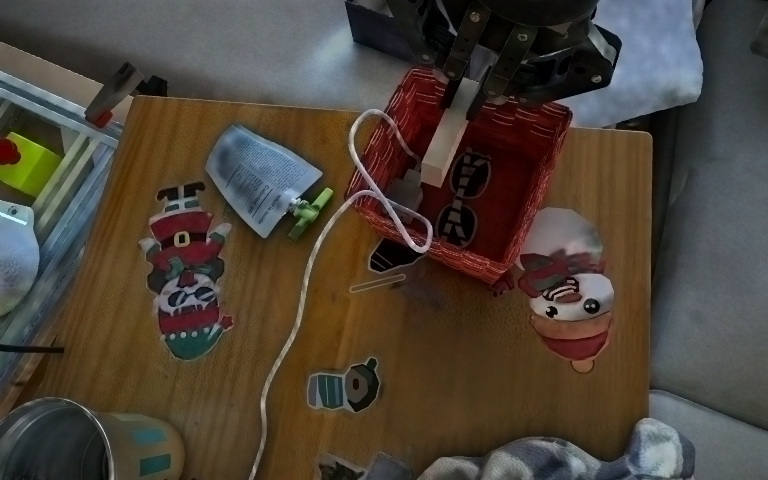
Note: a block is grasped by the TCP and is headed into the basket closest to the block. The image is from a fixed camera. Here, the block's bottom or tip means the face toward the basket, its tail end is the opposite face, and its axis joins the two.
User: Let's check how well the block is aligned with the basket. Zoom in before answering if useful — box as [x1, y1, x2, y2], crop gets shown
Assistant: [250, 0, 720, 470]
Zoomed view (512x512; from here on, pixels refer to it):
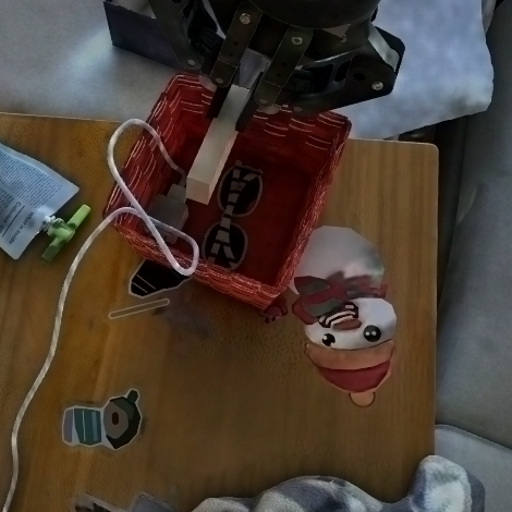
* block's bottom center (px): [216, 154]
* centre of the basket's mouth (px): [225, 174]
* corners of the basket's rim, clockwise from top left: [177, 72], [349, 127], [282, 292], [102, 221]
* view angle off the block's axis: 34°
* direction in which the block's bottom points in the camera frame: [0.04, 0.39, 0.92]
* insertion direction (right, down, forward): [0.12, 0.29, 0.95]
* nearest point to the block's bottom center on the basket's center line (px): [226, 163]
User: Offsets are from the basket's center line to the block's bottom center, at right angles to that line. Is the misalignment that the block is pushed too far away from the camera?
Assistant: Yes
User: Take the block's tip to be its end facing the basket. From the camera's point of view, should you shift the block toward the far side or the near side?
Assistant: The near side
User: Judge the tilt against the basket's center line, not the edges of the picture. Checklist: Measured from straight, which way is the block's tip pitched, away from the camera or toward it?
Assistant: The tip is pitched 6° toward the camera.
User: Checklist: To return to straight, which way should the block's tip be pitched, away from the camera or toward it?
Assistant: The tip should be pitched 6° away from the camera.
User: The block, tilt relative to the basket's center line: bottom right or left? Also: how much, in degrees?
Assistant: 5° left
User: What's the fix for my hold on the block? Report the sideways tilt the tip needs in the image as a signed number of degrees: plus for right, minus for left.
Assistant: 5°
